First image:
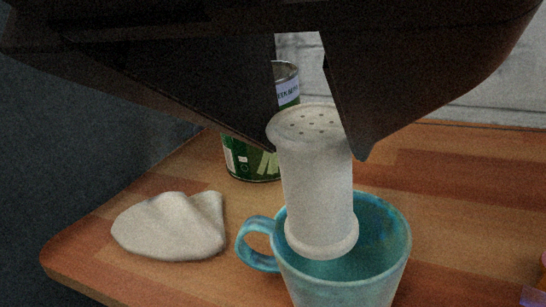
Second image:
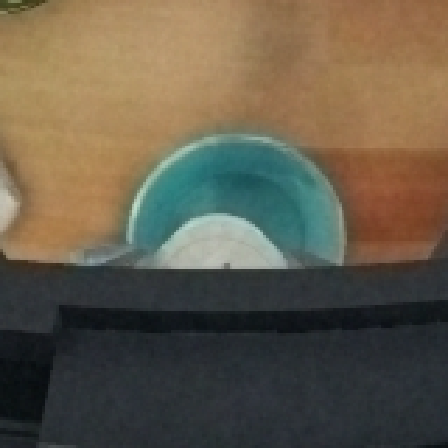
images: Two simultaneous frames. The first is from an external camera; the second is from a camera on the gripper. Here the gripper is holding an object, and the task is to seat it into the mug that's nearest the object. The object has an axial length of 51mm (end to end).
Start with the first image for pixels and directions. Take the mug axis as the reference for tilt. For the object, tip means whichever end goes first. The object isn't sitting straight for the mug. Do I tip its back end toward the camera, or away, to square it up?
Away
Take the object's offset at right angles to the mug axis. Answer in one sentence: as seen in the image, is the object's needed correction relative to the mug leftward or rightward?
Its needed correction is rightward.
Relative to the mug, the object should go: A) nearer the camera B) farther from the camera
B
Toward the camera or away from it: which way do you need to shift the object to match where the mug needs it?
Away
